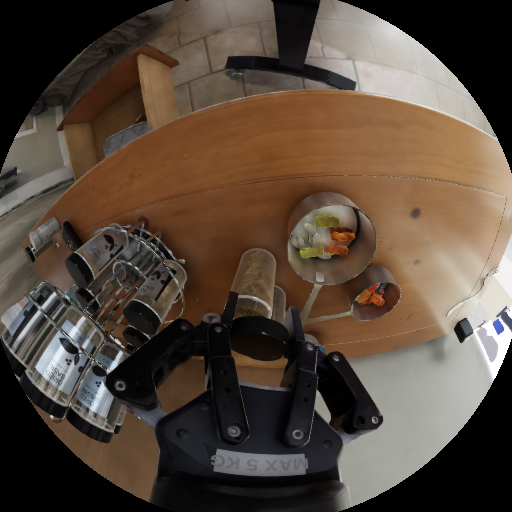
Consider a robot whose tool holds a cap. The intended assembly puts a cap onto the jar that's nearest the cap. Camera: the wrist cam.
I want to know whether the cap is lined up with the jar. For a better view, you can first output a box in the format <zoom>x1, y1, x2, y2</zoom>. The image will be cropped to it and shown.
<zoom>190, 250, 320, 380</zoom>
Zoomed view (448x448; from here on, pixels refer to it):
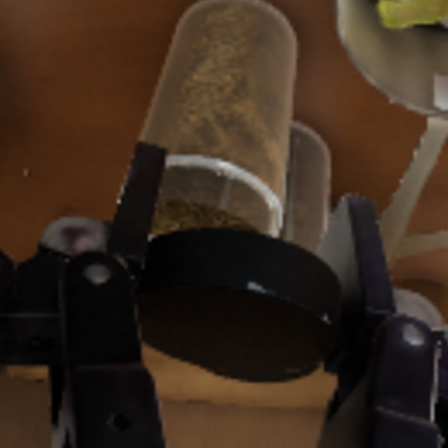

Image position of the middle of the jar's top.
(199, 218)

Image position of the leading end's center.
(235, 284)

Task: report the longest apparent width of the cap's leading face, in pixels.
211

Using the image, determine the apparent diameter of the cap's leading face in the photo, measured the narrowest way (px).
97

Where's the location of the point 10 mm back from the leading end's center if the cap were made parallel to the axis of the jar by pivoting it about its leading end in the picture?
(229, 324)

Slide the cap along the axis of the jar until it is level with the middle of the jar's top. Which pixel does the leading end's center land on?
(250, 186)

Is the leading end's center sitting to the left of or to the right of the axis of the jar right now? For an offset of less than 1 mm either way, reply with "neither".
right

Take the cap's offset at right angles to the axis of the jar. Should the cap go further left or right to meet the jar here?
left

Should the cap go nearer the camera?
No

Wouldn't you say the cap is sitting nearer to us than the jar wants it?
Yes
